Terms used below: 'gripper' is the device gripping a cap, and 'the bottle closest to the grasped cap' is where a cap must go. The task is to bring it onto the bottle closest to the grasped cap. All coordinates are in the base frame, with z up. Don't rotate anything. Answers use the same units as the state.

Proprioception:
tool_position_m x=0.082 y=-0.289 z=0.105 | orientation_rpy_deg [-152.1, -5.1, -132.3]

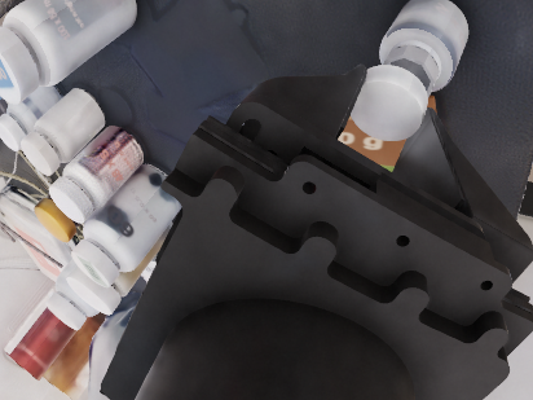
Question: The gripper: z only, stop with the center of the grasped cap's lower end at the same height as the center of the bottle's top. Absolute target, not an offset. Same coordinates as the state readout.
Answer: x=0.082 y=-0.289 z=0.093

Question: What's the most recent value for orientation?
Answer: [-152.1, -5.1, -132.3]

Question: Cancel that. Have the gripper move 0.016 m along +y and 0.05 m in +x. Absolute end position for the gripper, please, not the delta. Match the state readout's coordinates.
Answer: x=0.132 y=-0.273 z=0.105
